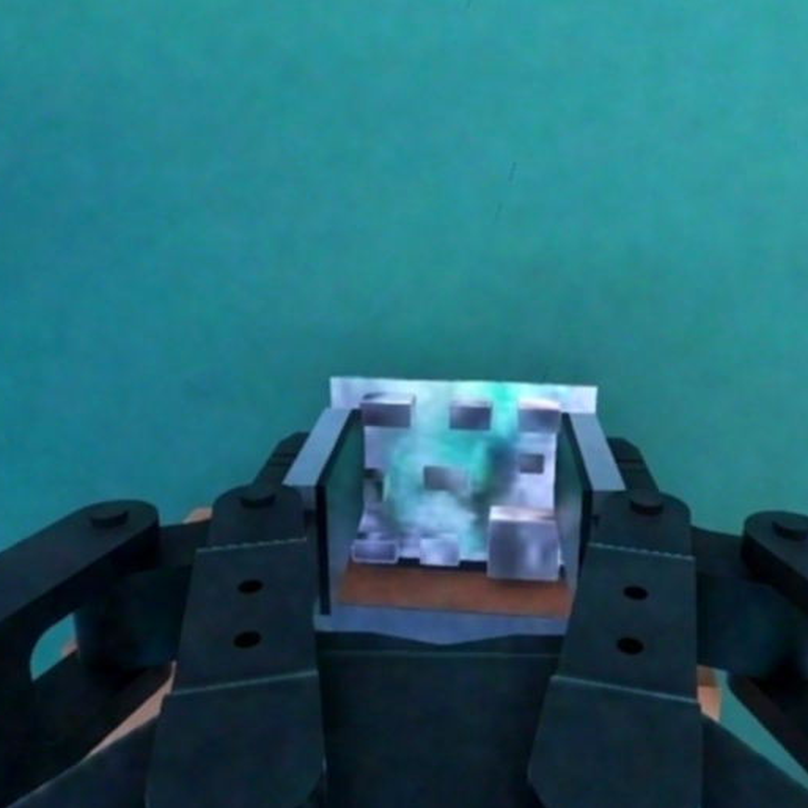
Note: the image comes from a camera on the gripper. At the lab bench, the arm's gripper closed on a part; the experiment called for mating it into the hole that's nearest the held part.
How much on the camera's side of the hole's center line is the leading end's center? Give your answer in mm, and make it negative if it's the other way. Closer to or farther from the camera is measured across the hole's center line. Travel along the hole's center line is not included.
8.0

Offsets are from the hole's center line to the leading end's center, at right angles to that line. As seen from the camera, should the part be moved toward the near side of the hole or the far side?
far

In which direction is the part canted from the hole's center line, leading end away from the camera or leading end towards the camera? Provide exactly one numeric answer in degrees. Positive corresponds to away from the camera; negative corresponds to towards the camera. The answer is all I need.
0

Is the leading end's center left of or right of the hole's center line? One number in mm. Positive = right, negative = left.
-3.5

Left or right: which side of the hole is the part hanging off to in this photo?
left
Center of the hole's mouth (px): x=476, y=557
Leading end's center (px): x=458, y=567
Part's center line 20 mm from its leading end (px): x=460, y=475
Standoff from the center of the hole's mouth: 1.8 mm
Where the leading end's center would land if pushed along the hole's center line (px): x=458, y=575
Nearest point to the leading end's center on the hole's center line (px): x=476, y=549
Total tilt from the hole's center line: 1°
